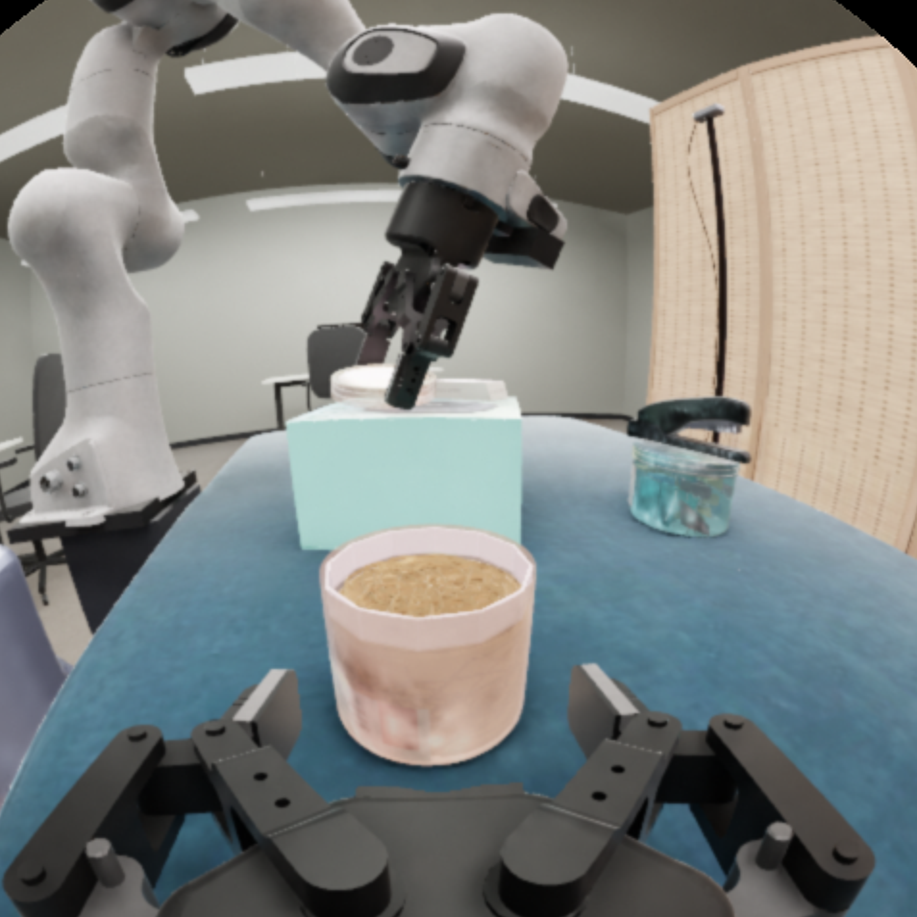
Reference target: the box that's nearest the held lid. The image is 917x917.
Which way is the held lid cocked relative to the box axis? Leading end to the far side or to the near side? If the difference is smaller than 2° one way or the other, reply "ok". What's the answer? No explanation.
far side

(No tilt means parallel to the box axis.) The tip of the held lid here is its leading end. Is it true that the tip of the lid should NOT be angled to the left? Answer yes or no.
yes
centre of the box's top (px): x=418, y=403
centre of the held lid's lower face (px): x=383, y=393
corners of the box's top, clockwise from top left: x=284, y=420, x=353, y=397, x=516, y=396, x=522, y=417
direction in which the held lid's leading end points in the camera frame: [-0.06, 0.80, 0.59]
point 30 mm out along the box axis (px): x=417, y=367
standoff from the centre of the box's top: 10.3 mm
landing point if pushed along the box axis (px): x=383, y=405
